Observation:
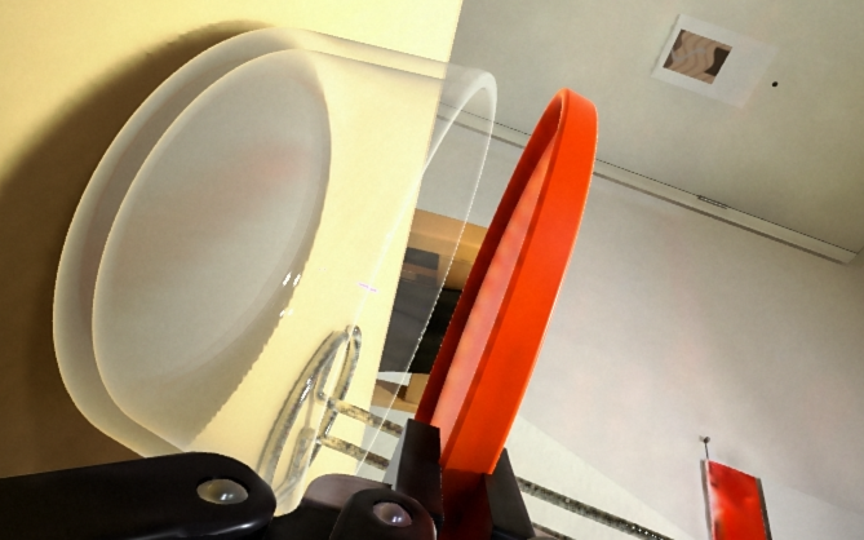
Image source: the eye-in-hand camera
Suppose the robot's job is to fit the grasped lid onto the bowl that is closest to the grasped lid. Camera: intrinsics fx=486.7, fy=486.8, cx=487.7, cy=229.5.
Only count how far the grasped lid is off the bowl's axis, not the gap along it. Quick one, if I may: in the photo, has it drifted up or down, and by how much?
Down, 2 mm
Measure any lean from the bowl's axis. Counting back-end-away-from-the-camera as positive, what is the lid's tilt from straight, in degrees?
5 degrees
